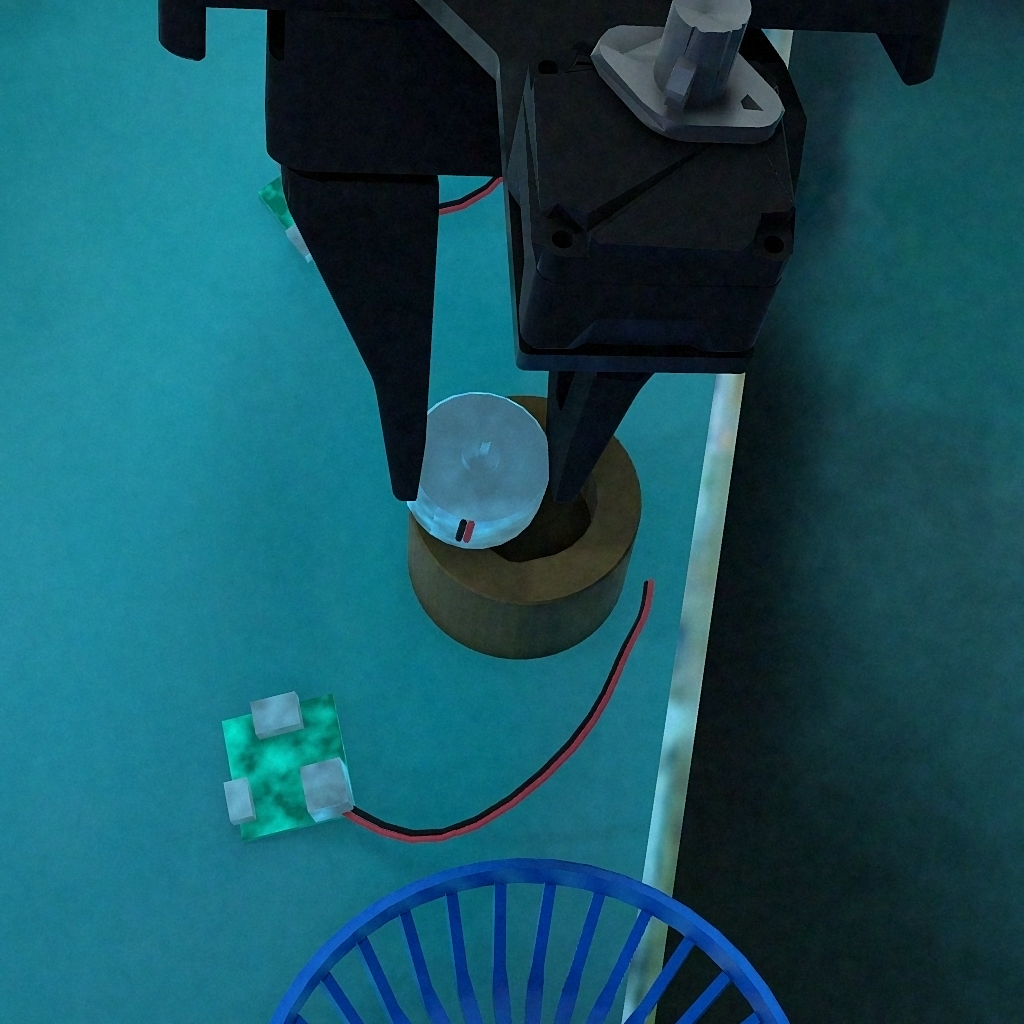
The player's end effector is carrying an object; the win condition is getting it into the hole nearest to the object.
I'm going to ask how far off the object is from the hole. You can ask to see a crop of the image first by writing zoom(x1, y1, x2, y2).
zoom(300, 270, 710, 680)
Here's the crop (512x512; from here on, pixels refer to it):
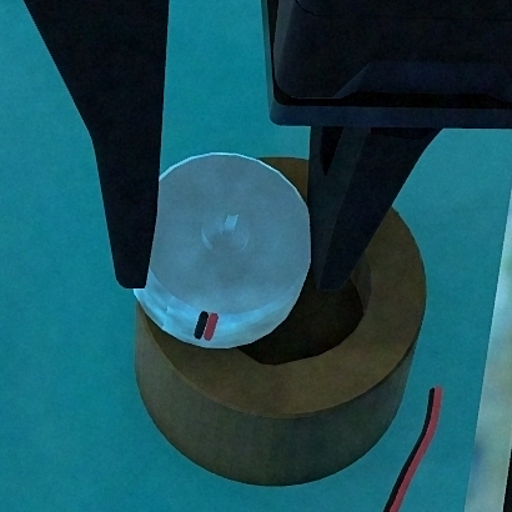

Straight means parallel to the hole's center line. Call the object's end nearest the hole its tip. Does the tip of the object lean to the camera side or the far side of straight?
It leans to the far side, by 5°.

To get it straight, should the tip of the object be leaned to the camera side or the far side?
Lean it 5° to the camera side.

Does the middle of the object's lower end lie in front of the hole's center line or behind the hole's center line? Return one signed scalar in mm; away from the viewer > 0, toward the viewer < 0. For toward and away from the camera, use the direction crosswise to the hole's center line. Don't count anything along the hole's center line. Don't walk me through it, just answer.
-1.6

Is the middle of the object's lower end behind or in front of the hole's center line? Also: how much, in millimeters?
1.6 mm in front
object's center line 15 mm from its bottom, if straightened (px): (221, 214)
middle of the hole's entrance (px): (282, 282)
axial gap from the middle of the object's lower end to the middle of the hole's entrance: 6.2 mm
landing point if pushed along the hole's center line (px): (214, 284)
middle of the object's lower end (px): (216, 264)
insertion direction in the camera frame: [-0.06, 0.43, 0.90]
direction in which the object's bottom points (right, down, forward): [-0.12, 0.33, 0.94]
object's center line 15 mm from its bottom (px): (227, 225)

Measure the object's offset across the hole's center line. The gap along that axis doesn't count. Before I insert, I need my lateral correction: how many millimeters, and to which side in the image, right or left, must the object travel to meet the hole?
9.3 mm, right

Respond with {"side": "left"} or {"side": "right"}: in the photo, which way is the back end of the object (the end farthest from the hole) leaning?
{"side": "right"}

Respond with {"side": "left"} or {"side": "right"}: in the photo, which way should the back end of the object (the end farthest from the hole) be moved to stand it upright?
{"side": "left"}
